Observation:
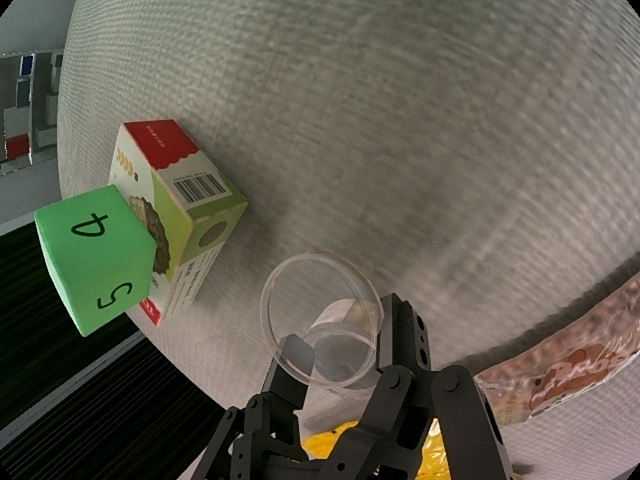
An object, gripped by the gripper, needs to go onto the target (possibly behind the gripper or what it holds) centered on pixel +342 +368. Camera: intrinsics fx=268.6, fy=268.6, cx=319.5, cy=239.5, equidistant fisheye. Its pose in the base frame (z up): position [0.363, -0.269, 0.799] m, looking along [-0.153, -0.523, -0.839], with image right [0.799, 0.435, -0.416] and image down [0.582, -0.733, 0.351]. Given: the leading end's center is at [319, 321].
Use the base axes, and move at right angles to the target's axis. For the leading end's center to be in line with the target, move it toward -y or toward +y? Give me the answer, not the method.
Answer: -y
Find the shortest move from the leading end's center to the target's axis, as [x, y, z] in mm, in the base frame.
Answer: [28.2, -33.6, 0.0]
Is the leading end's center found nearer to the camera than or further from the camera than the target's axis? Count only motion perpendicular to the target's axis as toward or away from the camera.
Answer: Nearer
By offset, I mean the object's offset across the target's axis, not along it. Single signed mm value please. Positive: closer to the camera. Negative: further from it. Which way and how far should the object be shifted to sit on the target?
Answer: -38
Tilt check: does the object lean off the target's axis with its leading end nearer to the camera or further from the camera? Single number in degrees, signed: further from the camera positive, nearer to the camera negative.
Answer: 16
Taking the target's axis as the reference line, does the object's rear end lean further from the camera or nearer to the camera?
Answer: Nearer
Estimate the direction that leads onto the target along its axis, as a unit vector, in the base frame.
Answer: [0.00, 0.00, -1.00]
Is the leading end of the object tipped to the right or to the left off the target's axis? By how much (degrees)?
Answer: Right, 16°
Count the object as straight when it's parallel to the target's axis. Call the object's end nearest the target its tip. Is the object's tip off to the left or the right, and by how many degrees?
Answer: The right, 16°
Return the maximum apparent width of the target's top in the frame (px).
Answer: 103 px
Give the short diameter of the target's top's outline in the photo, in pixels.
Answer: 63 px
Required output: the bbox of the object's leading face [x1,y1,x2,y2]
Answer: [268, 251, 386, 384]
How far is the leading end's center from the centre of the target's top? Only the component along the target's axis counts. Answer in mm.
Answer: 12 mm
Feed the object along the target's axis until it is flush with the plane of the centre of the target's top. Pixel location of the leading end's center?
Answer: [329, 306]
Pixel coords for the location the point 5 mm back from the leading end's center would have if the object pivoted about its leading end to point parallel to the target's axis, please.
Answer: [314, 327]
